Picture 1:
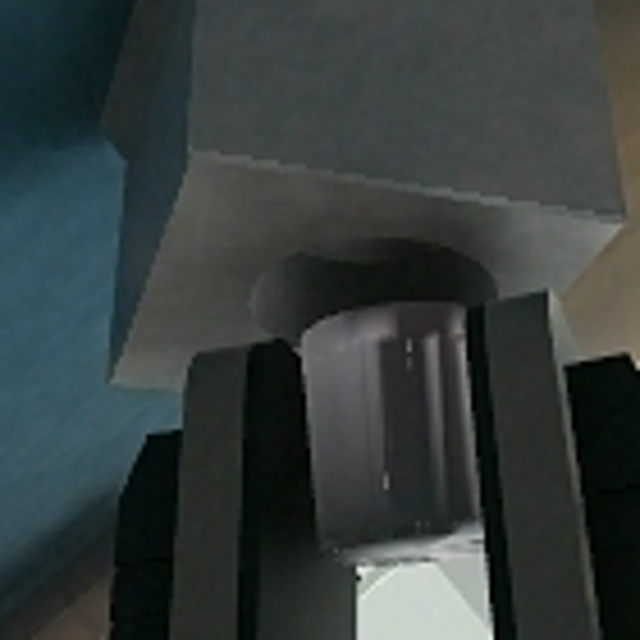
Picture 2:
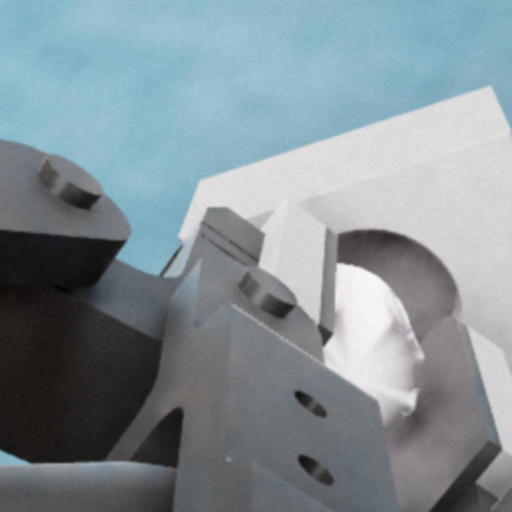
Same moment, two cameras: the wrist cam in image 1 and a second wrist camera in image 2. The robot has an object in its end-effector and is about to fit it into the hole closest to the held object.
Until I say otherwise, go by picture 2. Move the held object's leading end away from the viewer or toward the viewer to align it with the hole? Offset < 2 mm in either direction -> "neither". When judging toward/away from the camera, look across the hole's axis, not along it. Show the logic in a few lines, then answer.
Picture 2: leading end at [334, 337], hole at [368, 319]
Picture 1: leading end at [400, 336], hole at [374, 302]
Let g be the gap along the axis, d the offset away from picture 2's camera, and s the offset to the right in picture 2
s ≈ -4.0 mm
In picture 2 it looks 1.9 mm out along the axis: 0.34 g + 0.94 d + 0.03 s = 1.9
In picture 1 it looks 2.9 mm out along the axis: 0.87 g - 0.29 d + 0.39 s = 2.9
Solving: g = 5.2 mm, d = 0.3 mm
Final answer: neither
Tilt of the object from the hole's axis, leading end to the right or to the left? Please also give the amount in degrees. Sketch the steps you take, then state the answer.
Leading end at [334, 337]
10 mm back along its center line: [343, 357]
If it were straight, that would be at [333, 369]
The difference has a component of 10.1 px to the right
At about 9.22 px/mm, that's 10.1 / 9.22 = 1.1 mm
Its back end leans asin(1.1 / 10) = 6° that way, so its leading end points to the left
Final answer: 6° left
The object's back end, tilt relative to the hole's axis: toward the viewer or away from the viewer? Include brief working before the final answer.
Leading end at [334, 337]
10 mm back along its center line: [343, 357]
If it were straight, that would be at [333, 369]
The difference has a component of 11.3 px toward the viewer
At about 8.61 px/mm, that's 11.3 / 8.61 = 1.3 mm
Its back end leans asin(1.3 / 10) = 7° that way, so its leading end points away from the viewer
Final answer: Toward
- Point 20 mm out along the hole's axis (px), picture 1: [381, 518]
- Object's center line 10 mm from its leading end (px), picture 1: [410, 451]
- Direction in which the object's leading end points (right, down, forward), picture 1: [-0.10, -0.91, 0.40]
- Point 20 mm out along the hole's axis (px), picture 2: [370, 383]
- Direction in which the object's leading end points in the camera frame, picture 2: [-0.07, -0.21, 0.97]
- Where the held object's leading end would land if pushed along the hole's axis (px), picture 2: [335, 321]
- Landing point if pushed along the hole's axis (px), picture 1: [398, 283]
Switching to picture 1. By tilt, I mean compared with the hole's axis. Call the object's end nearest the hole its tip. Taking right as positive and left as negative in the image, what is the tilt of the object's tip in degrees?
-2°
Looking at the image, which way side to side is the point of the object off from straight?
Left
